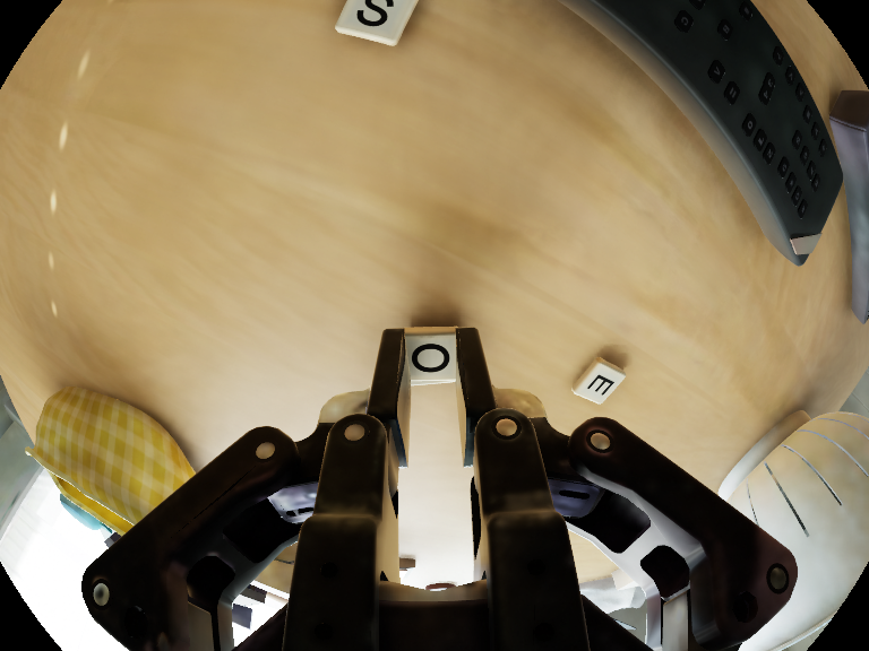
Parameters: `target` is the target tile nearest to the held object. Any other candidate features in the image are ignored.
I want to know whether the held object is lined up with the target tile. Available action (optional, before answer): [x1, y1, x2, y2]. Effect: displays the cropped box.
[340, 250, 520, 430]
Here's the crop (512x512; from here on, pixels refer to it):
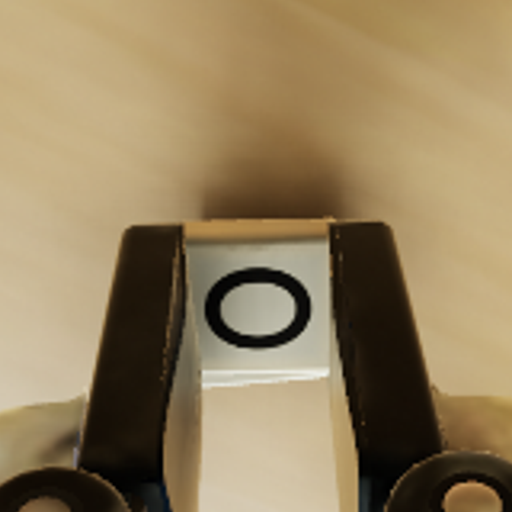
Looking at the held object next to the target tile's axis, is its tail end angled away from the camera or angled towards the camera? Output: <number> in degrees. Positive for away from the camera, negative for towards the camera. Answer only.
-1.0
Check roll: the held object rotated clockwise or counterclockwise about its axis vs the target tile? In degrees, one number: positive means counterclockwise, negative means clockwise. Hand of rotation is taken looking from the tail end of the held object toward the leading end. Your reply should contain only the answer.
-5.1
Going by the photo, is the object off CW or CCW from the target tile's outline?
It's off 5.1° CW.
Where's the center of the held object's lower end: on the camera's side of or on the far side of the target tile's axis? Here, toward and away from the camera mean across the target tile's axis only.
Camera's side
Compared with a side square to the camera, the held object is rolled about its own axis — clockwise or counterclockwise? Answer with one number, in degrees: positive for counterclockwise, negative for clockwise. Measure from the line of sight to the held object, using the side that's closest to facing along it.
-0.2
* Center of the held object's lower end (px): (258, 289)
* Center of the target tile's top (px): (258, 327)
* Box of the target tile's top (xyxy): [170, 254, 340, 392]
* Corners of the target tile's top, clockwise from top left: (170, 269), (331, 254), (340, 379), (192, 392)
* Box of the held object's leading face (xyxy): [170, 214, 343, 356]
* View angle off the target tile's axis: 36.7°
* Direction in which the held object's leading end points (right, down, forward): [-0.02, -0.49, 0.87]
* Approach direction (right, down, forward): [-0.02, -0.50, 0.87]
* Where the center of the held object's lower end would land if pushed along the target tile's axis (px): (257, 268)
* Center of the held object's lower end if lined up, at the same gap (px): (259, 348)
